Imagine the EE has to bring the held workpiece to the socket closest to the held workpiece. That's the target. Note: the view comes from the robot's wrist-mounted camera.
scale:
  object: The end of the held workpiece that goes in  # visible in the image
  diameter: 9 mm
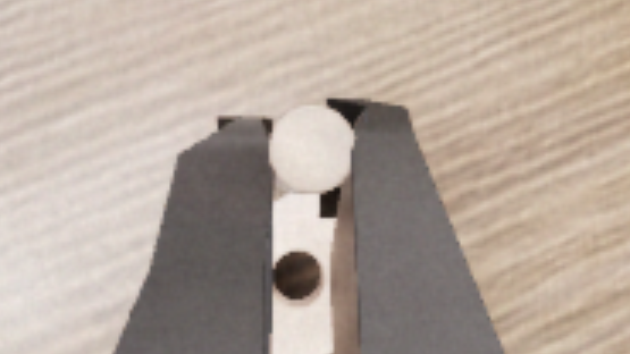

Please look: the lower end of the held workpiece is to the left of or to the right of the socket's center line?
left

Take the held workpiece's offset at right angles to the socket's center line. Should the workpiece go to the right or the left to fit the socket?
It should go to the right.

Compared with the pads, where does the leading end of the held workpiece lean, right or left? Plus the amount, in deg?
0.5° right

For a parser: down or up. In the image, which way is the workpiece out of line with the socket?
up

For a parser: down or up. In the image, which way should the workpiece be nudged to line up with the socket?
down

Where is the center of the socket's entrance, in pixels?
(297, 278)

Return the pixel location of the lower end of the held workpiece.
(296, 163)

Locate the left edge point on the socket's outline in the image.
(270, 278)

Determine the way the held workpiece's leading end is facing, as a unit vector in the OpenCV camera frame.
[-0.08, 0.23, 0.97]

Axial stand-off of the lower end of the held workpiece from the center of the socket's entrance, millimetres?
Hard to tell when looking along the axis: about 30 to 49 mm. A side view would settle it.

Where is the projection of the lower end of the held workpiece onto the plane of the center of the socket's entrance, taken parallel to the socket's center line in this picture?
(293, 174)

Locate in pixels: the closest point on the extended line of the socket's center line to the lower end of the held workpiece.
(302, 292)

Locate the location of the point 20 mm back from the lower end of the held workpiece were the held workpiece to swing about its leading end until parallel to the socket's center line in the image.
(299, 154)

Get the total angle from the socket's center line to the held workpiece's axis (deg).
1.0
